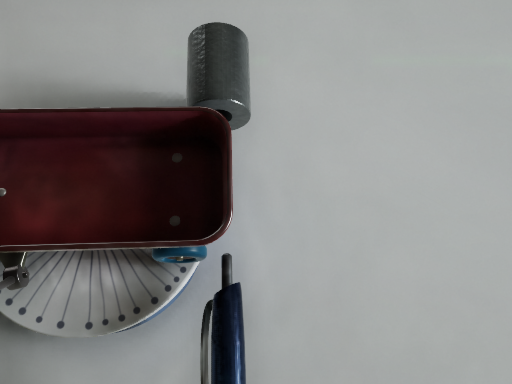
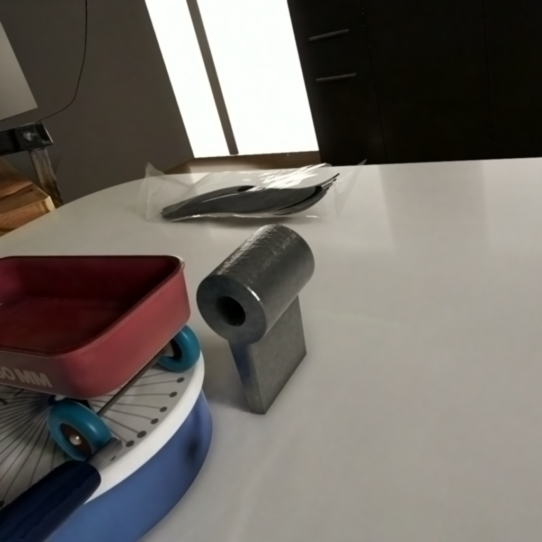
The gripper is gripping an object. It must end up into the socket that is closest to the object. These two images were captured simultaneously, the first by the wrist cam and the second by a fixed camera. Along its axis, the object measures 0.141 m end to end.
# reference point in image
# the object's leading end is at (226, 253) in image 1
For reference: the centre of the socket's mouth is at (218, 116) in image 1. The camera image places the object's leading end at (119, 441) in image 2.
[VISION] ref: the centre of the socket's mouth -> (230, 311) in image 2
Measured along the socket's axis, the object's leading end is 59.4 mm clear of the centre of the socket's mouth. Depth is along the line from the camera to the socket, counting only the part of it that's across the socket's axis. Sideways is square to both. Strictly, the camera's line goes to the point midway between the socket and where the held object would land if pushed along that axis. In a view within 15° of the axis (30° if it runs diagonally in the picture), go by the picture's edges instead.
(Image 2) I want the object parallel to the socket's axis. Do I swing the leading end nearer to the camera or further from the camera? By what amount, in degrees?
Nearer, 5 degrees

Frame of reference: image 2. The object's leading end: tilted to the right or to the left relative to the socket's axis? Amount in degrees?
Right, 6 degrees

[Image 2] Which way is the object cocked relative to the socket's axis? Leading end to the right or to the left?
Right

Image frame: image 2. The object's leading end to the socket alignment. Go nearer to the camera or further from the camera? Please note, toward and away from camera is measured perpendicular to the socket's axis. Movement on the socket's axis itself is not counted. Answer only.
Further

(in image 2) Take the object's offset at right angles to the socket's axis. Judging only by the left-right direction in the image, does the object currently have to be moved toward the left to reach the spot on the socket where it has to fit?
Yes

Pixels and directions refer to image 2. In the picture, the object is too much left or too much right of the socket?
Too much right
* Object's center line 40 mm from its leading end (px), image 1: (228, 367)
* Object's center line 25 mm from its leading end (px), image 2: (39, 511)
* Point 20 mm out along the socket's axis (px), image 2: (196, 347)
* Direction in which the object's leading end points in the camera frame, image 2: [0.49, -0.38, 0.79]
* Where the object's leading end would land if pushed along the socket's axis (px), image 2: (237, 312)
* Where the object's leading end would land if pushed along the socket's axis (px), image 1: (225, 117)

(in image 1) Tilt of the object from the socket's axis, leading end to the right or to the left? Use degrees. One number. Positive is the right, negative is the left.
0
